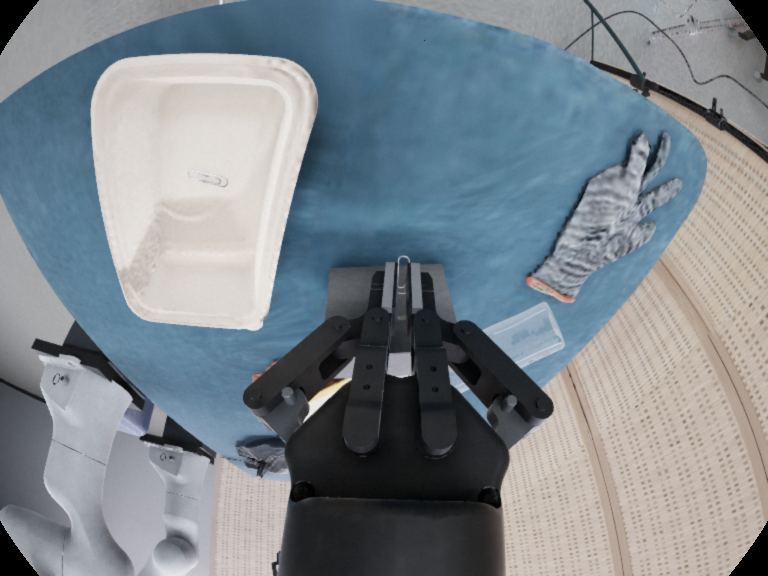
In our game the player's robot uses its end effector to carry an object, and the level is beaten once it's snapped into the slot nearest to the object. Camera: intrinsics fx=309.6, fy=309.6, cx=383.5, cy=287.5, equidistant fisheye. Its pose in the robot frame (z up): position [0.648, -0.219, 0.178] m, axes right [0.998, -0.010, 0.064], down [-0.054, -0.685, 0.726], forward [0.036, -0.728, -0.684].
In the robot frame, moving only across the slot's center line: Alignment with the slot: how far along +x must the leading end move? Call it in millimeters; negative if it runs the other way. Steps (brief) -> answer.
Move right ≈ 3.9 mm, along [0.99, -0.01, 0.16]
Move farther from the camera ≈ -1.9 mm, along [0.16, 0.00, -0.99]
x: 3.9 × 0.99 + -1.9 × 0.16 = 3.6 mm
Answer: 3.6

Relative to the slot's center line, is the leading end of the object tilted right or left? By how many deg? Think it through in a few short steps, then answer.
Leading end at (401, 293)
30 mm back along its center line: (403, 255)
If it were straight, that would be at (403, 257)
The difference has a component of 0.1 px right
At about 1.8 px/mm, that's 0.1 / 1.8 = 0.1 mm
Its rear end leans asin(0.1 / 30) = 0° that way
Answer: 0°

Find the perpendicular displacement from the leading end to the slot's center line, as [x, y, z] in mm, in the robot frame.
[3.6, 0.0, 2.5]

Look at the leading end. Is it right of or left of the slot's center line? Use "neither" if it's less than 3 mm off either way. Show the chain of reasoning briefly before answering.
Leading end at (401, 293), slot at (405, 317)
Gap along the axis ≈ 21.3 mm
Pushed straight in, it lands at (399, 315)
Its miss has a component of 5.9 px left
Scale that way ≈ 1.49 px/mm
Offset = 5.9 / 1.49 = 4.0 mm
Answer: left

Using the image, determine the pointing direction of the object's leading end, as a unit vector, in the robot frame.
[-0.02, -1.00, 0.05]

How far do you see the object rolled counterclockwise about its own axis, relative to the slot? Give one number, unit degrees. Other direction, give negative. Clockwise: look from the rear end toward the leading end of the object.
-7

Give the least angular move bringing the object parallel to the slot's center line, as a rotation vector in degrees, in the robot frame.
[3, 0, 1]
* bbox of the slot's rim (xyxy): [397, 315, 413, 320]
